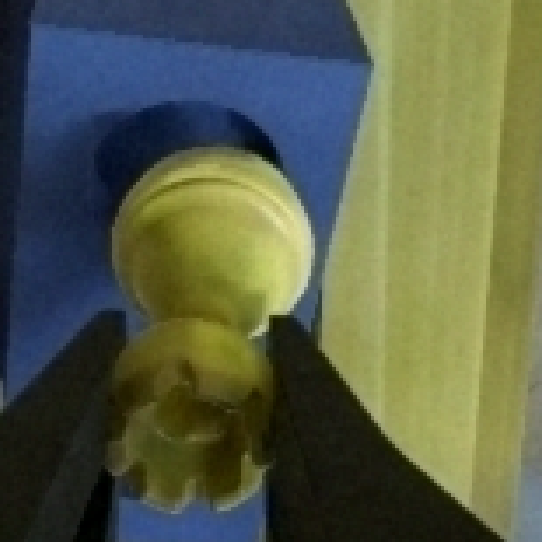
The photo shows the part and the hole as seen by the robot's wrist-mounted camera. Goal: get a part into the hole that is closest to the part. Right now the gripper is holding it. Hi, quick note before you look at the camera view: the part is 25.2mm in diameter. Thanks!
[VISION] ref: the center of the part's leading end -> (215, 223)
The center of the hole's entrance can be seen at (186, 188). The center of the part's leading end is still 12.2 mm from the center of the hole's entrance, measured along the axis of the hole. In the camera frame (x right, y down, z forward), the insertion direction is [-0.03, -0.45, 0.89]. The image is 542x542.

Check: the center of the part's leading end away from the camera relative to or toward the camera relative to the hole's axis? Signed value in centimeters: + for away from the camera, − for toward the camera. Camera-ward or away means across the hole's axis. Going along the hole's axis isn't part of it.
-0.2
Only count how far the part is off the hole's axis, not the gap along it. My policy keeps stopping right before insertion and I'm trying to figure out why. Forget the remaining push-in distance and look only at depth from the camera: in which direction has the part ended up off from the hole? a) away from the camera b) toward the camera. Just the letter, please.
b
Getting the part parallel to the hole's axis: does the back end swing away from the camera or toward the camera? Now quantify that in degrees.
Away, 4 degrees
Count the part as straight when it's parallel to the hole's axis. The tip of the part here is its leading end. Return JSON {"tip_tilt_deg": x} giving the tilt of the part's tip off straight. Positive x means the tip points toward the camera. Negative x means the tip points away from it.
{"tip_tilt_deg": -4}
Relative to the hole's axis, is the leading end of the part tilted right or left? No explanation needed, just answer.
Right
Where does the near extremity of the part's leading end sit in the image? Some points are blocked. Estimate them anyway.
(212, 142)
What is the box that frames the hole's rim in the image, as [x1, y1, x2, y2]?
[87, 100, 285, 269]
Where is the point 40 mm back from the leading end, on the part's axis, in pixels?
(188, 434)
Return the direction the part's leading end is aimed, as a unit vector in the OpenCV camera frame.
[0.07, -0.38, 0.92]
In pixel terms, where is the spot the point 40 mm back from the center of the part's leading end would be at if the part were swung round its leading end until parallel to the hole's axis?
(231, 458)
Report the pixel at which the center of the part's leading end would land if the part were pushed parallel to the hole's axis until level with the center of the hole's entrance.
(211, 175)
